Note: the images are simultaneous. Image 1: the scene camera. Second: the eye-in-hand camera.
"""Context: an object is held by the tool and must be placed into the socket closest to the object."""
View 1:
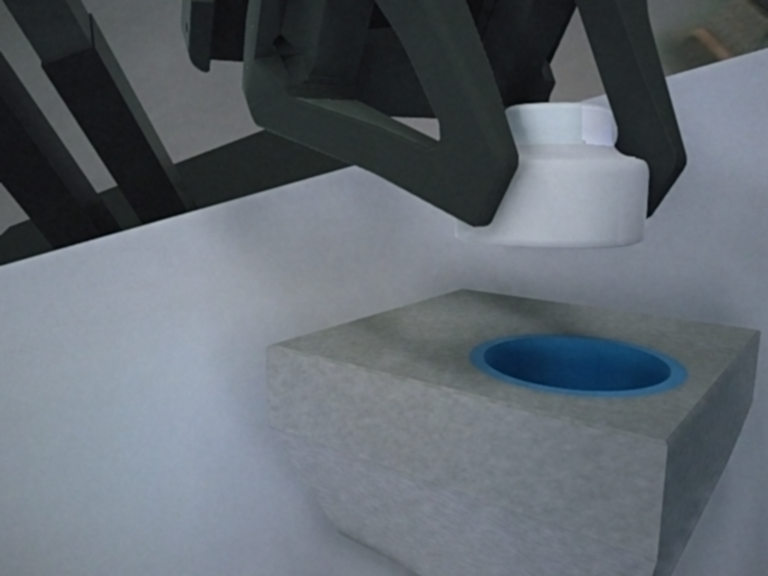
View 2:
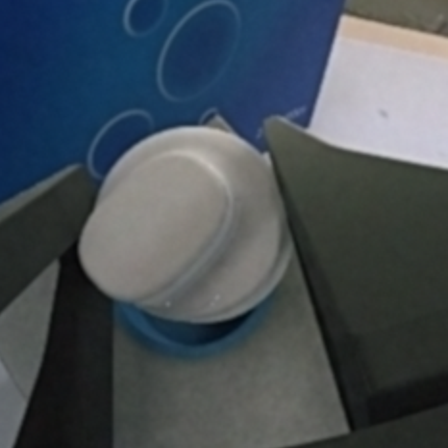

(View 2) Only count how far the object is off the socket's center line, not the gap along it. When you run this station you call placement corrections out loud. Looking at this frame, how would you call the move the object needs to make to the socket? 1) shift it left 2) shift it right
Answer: 1
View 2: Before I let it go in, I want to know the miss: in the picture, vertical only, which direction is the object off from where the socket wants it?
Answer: Up
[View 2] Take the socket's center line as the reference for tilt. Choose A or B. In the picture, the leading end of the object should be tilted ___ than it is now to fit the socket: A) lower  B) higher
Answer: A
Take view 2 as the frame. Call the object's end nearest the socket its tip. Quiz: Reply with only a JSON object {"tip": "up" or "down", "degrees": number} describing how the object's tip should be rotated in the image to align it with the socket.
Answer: {"tip": "down", "degrees": 2}
